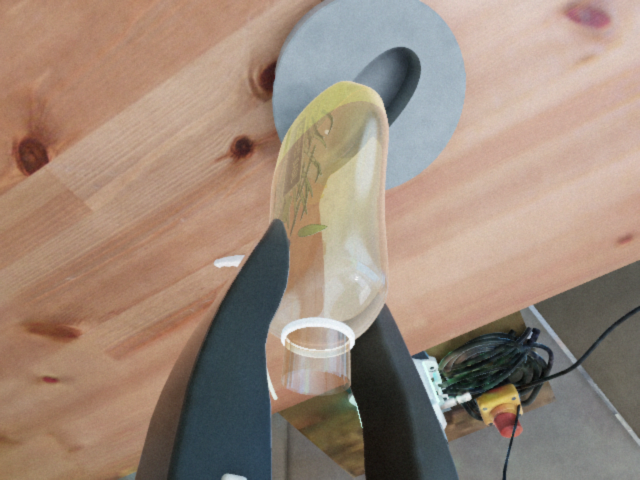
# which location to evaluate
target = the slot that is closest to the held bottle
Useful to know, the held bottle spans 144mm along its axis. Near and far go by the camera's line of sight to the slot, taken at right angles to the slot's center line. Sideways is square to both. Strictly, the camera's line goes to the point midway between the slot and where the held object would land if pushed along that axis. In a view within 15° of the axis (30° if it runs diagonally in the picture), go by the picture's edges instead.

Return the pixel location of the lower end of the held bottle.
(327, 129)
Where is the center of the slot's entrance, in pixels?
(370, 106)
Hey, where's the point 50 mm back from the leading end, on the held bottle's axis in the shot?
(323, 186)
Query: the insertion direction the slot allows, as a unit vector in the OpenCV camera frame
[-0.08, -0.55, 0.83]
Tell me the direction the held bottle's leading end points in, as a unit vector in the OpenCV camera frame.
[0.05, -0.74, 0.67]
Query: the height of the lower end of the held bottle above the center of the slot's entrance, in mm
27.4 mm
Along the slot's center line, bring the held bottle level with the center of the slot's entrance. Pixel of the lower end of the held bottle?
(322, 116)
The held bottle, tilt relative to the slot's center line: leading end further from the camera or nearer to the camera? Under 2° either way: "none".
Nearer
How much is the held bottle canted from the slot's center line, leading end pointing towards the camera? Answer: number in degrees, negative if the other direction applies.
8.8
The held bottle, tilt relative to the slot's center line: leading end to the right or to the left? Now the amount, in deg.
Right, 13.6°
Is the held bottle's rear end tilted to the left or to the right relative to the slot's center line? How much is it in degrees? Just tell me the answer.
Left, 13.6°
